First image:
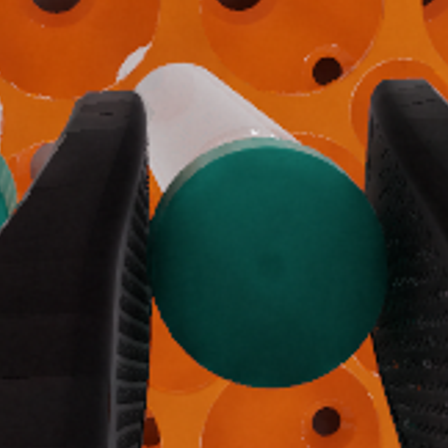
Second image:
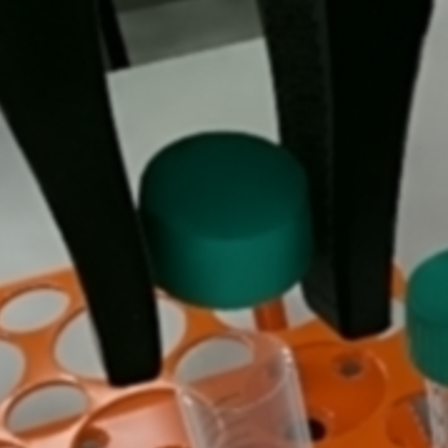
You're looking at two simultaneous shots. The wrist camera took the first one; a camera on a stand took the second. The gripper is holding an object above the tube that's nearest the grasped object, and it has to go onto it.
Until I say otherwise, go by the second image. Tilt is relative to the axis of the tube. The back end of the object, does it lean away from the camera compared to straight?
No
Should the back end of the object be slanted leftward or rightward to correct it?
It should be slanted leftward.
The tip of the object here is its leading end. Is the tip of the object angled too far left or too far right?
Too far left
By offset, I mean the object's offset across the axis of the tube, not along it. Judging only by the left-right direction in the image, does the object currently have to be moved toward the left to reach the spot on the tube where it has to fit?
Yes
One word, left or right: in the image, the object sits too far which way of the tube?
right
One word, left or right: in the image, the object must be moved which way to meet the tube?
left
